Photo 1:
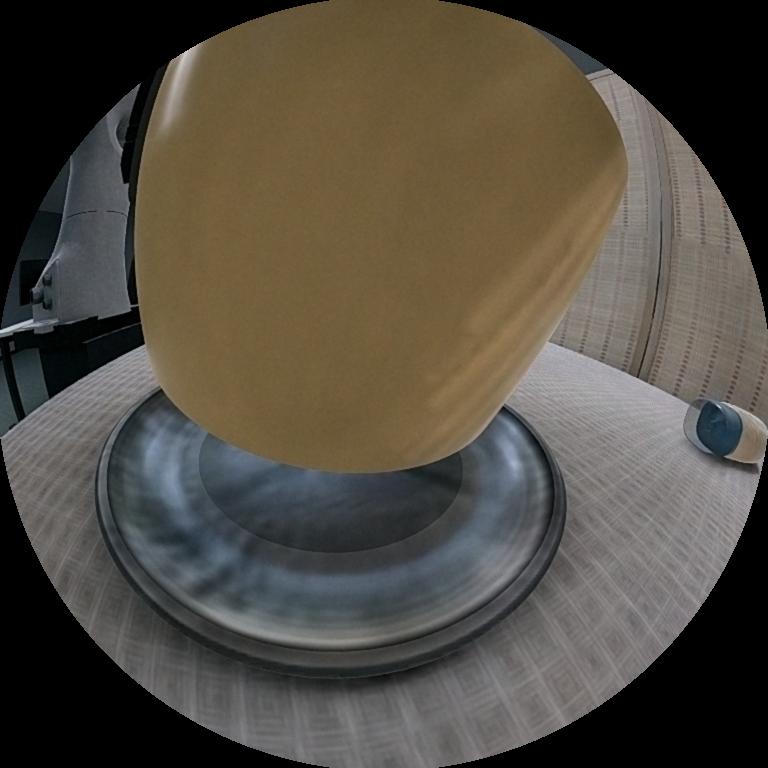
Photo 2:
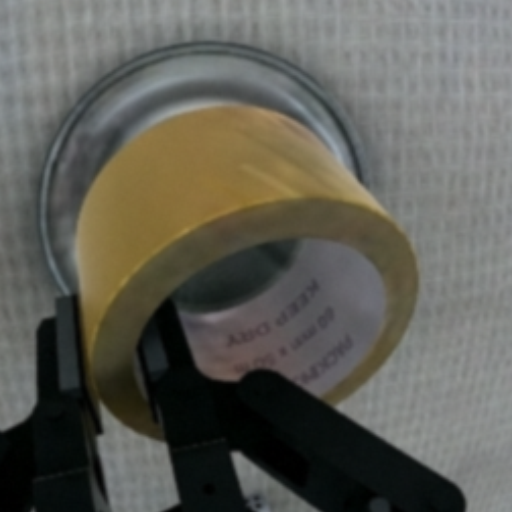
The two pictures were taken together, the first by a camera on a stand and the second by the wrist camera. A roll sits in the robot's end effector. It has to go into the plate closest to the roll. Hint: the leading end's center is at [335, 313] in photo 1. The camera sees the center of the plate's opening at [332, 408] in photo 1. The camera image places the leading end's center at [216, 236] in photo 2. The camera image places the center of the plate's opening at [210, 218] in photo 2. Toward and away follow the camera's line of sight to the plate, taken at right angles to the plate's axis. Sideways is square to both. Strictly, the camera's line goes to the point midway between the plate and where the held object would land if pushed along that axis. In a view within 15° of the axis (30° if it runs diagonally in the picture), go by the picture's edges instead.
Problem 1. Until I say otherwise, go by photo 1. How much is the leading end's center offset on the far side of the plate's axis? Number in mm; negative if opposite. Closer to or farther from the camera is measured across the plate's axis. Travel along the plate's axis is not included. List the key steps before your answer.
Photo 1: leading end at [335, 313], plate at [332, 408]
Photo 2: leading end at [216, 236], plate at [210, 218]
Let g be the gap along the axis, d the offset away from photo 1's camera, and s the offset to the right in photo 1
s ≈ -1.2 mm
In photo 1 it looks 25.9 mm out along the axis: 0.9 g + 0.44 d = 25.9
In photo 2 it looks 6.6 mm out along the axis: 0.27 g - 0.88 d + 0.39 s = 6.6
Solving: g = 28.4 mm, d = 0.7 mm
=> 0.7
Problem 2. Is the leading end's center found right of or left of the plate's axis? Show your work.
Leading end at [335, 313], plate at [332, 408]
Gap along the axis ≈ 28.5 mm
Pushed straight in, it lands at [329, 406]
Its miss has a component of 3.8 px left
Scale that way ≈ 3.25 px/mm
Offset = 3.8 / 3.25 = 1.2 mm
=> left
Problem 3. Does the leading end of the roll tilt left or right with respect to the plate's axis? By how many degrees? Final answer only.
left, 9 degrees
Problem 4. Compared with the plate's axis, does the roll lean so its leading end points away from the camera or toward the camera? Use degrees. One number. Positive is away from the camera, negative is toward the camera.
19
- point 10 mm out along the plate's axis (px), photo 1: [334, 377]
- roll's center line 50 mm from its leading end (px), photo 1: [393, 132]
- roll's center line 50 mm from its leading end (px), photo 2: [262, 339]
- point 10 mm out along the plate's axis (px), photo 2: [213, 224]
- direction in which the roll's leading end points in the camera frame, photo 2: [-0.26, -0.62, 0.74]
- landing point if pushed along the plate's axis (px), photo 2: [207, 216]
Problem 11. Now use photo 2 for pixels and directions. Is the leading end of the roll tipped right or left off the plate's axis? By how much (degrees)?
0 degrees
